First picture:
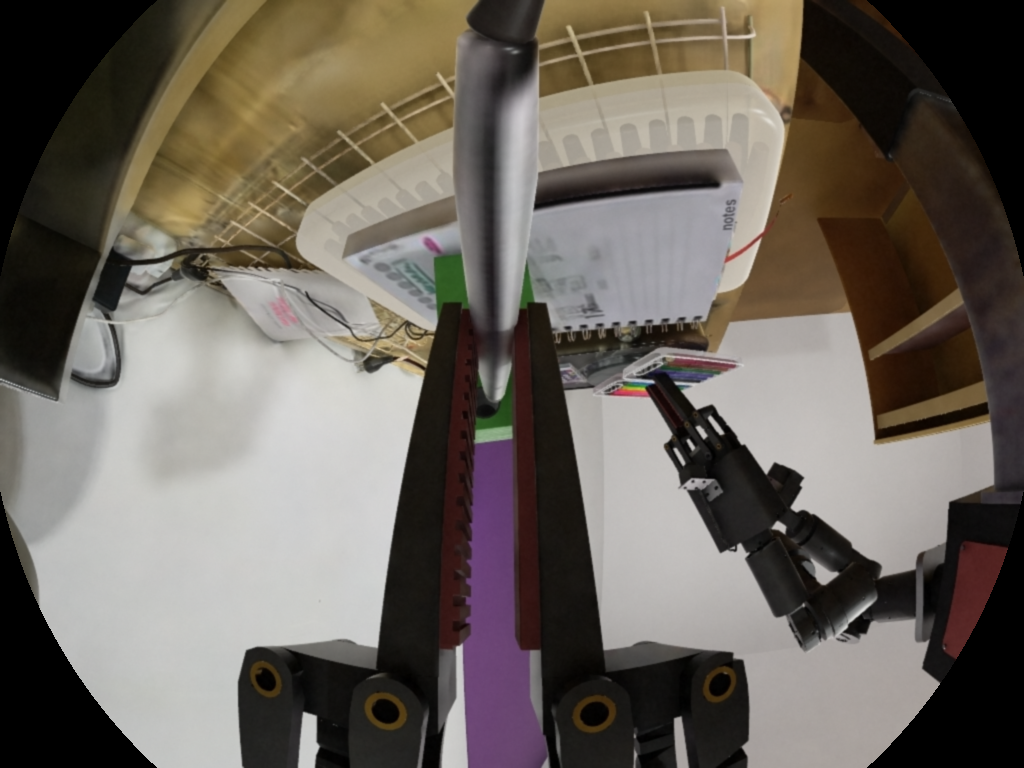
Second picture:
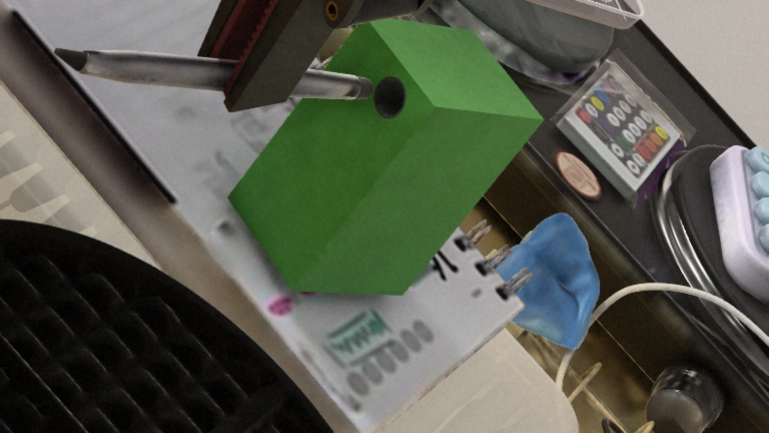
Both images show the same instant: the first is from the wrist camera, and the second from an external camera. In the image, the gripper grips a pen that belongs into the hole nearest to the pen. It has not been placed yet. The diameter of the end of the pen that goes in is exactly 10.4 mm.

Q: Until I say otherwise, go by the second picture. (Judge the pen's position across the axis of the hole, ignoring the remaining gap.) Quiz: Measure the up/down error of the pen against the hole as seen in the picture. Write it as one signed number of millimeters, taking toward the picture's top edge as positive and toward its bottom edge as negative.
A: +2.1 mm

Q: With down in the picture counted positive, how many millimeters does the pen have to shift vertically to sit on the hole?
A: 2.1 mm

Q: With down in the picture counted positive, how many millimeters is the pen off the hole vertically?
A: -2.1 mm

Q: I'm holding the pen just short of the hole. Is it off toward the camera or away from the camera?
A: It's off away from the camera.

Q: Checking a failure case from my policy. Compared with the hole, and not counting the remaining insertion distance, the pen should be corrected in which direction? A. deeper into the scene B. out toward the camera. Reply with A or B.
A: B
